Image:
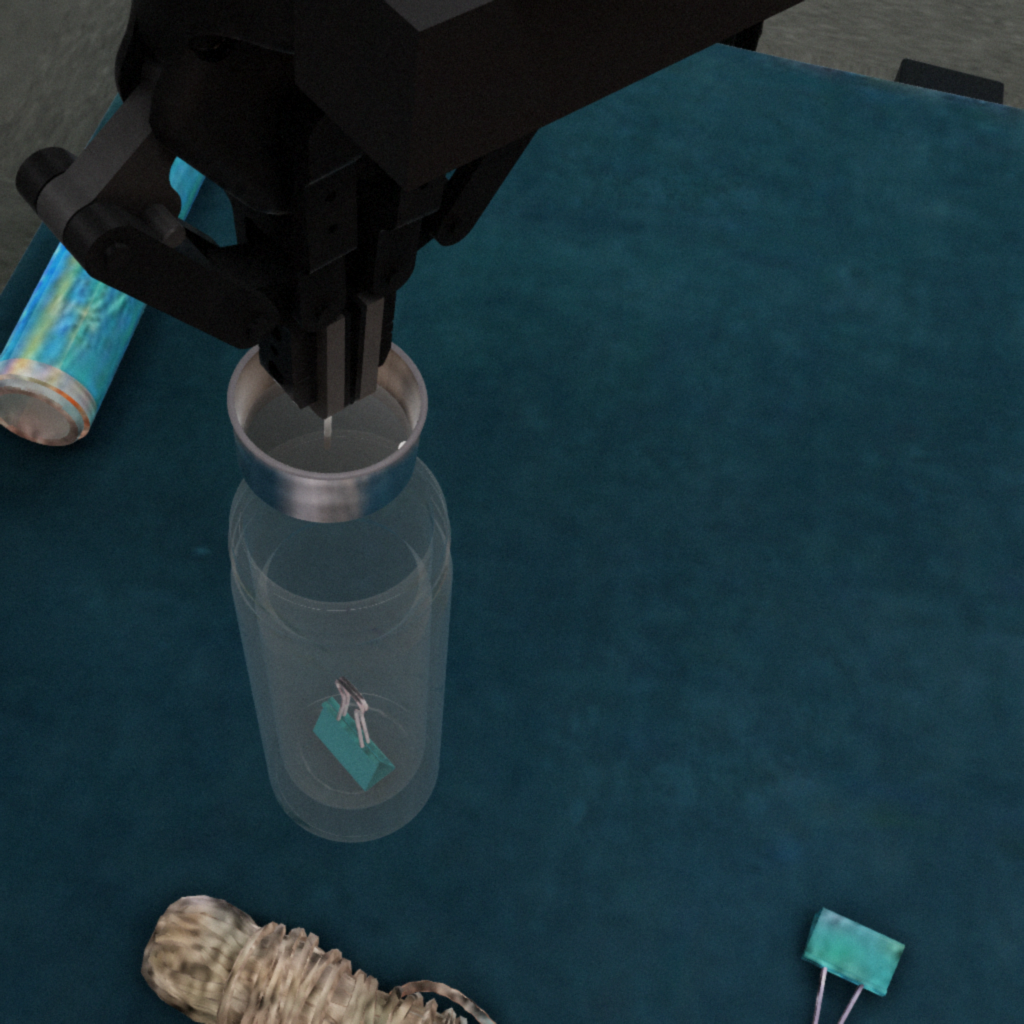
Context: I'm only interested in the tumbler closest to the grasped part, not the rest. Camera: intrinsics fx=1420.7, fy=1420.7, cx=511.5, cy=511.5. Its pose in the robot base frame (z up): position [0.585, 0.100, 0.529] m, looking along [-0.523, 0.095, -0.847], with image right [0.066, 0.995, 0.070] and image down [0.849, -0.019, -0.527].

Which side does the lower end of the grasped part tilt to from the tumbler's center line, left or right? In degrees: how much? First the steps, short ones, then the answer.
Lower end at (327,448)
10 mm back along its center line: (327,425)
If it were straight, that would be at (325,426)
The difference has a component of 2.1 px right
At about 3.89 px/mm, that's 2.1 / 3.89 = 0.5 mm
Its rear end leans asin(0.5 / 10) = 3° that way, so its lower end points left
Answer: 3° left

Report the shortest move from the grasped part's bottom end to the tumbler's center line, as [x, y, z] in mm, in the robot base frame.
[2.8, 2.2, 0.0]

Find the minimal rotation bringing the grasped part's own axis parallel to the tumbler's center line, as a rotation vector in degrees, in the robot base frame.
[3, 2, 0]

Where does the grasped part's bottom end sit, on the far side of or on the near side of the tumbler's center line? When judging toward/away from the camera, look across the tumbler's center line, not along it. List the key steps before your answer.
Lower end at (327,448), tumbler at (339,516)
Gap along the axis ≈ 30.1 mm
Pushed straight in, it lands at (331,508)
Its miss has a component of 8.8 px to the far side
Scale that way ≈ 3.0 px/mm
Offset = 8.8 / 3.0 = 2.9 mm
Answer: far side

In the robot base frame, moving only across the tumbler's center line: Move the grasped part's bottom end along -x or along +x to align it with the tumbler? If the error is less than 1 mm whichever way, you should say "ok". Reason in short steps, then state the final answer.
Move right ≈ 2.0 mm, along [-0.05, 1.00, 0.00]
Move to the far side ≈ -2.9 mm, along [-1.00, -0.05, 0.00]
x: 2.0 × -0.05 + -2.9 × -1.0 = 2.8 mm
Answer: +x

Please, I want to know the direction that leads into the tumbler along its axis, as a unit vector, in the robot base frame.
[0.00, 0.00, -1.00]
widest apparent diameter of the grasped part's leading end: 180 px
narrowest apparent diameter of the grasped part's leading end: 144 px
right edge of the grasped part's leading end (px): (416,445)
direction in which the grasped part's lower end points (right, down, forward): [-0.12, 0.56, 0.82]
